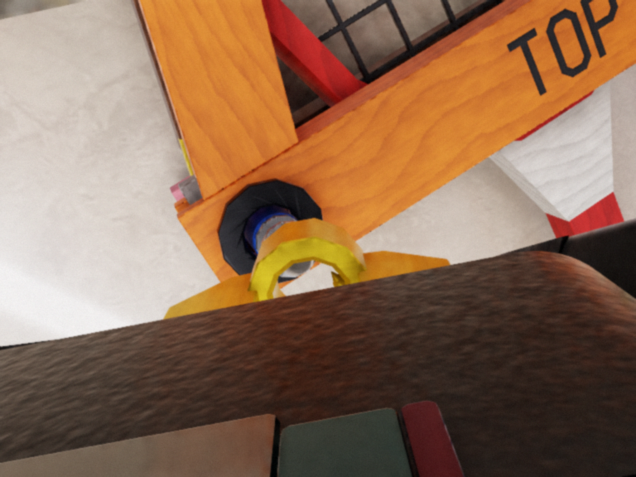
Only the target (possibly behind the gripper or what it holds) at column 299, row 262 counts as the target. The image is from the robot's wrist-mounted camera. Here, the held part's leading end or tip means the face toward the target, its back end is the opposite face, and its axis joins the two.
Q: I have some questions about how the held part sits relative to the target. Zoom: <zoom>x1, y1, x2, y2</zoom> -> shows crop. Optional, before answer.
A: <zoom>220, 170, 410, 360</zoom>
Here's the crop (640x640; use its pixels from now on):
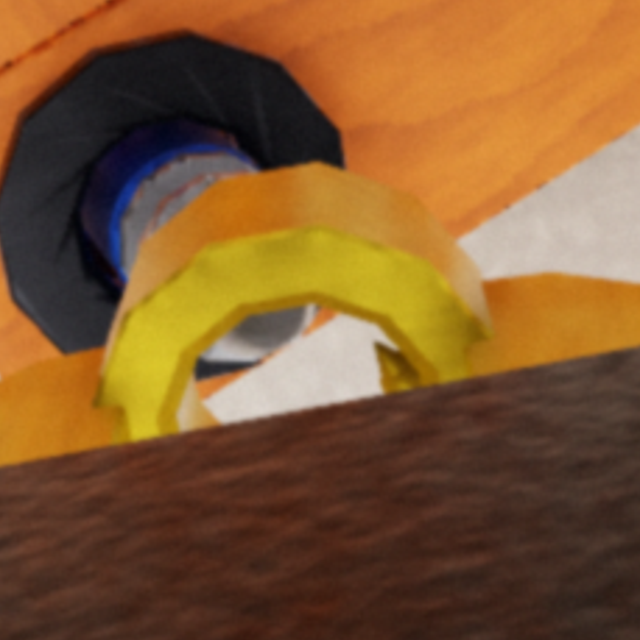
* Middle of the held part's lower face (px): x=303, y=346
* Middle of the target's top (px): x=267, y=310
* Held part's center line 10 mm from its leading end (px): x=303, y=404
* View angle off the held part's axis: 18.8 deg
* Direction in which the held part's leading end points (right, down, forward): [-0.01, -0.27, 0.96]
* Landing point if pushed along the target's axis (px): x=265, y=304
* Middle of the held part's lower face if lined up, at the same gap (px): x=305, y=352

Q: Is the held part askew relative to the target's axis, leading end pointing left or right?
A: Right

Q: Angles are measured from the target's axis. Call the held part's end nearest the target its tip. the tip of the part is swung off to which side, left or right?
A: right

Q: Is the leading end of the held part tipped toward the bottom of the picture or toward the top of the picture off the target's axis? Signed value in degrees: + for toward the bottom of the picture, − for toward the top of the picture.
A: -0.6

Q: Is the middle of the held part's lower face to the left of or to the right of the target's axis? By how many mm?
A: Left, 0.1 mm

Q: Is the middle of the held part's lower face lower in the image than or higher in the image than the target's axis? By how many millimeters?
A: Higher, 0.4 mm

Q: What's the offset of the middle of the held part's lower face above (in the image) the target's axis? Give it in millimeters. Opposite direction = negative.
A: 0.4
